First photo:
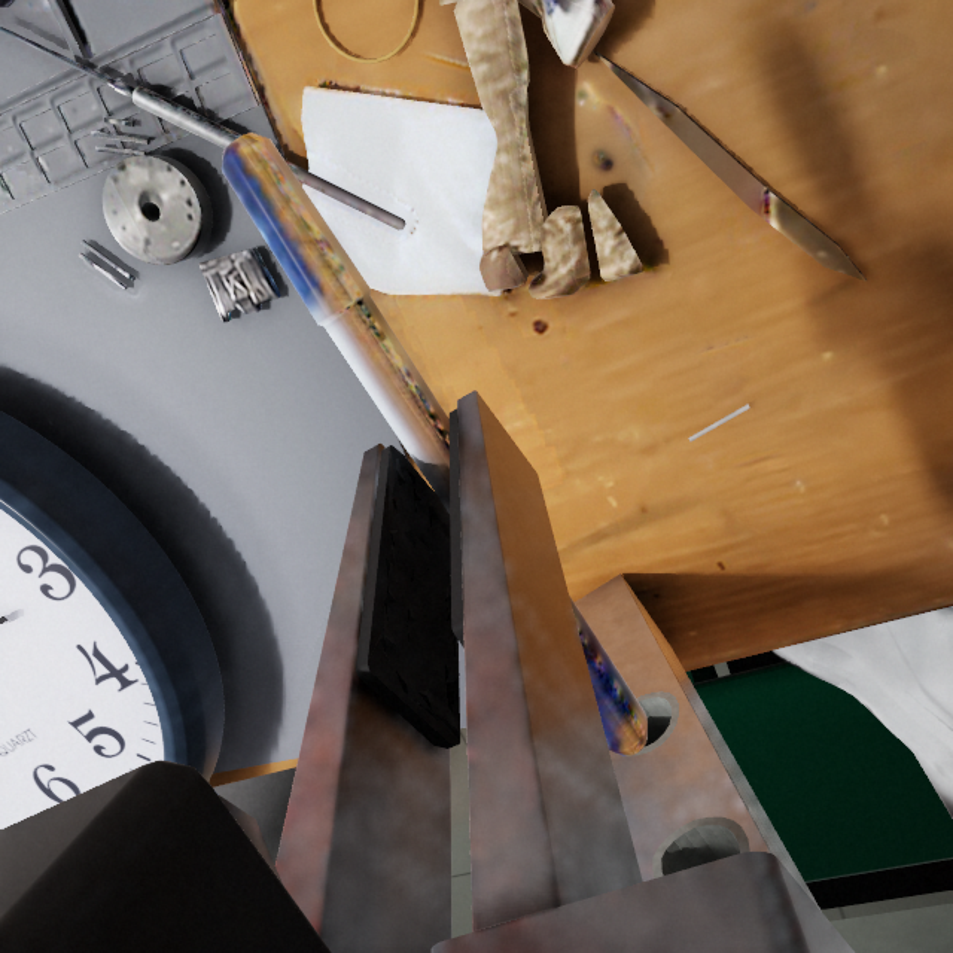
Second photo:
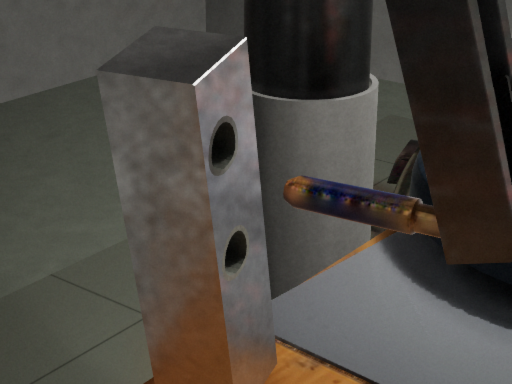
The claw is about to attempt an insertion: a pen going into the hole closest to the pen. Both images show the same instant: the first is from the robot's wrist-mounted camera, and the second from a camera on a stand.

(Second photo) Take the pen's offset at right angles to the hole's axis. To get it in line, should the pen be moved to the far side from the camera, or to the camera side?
To the camera side, 6.0 mm.
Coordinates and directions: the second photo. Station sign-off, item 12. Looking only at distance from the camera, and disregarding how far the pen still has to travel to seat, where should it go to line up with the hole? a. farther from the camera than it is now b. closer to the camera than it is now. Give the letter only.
b
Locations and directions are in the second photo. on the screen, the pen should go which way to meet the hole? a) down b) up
b
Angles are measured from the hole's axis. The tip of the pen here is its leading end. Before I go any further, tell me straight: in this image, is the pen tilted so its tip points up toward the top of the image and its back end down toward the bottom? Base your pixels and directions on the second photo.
Yes
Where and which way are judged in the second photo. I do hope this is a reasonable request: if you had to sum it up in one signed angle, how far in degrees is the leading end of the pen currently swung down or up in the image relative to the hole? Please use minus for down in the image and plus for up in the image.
+1.6°
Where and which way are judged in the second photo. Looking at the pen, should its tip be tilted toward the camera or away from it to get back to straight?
toward
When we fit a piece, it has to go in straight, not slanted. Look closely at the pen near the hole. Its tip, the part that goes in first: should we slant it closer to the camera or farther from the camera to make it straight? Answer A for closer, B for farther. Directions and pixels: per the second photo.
A
